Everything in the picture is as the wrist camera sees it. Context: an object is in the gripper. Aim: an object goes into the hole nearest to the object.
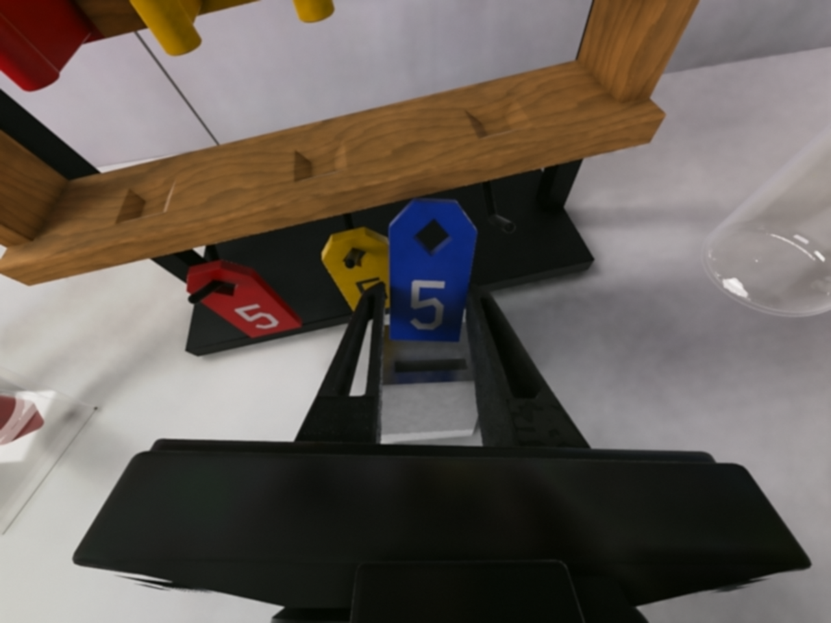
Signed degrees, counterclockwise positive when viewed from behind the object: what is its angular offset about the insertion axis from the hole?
-4.7

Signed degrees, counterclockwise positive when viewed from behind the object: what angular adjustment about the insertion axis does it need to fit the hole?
+4.7

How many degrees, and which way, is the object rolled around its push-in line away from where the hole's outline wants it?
4.7° clockwise.

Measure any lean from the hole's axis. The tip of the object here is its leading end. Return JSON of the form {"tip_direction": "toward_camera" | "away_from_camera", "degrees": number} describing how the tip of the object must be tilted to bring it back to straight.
{"tip_direction": "away_from_camera", "degrees": 6.1}

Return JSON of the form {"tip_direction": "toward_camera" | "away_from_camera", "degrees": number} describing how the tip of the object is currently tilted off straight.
{"tip_direction": "toward_camera", "degrees": 6.1}

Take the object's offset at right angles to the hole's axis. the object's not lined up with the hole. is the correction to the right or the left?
to the right

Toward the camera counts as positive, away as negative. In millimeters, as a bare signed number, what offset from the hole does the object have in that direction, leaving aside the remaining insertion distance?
-9

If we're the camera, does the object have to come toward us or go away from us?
toward us
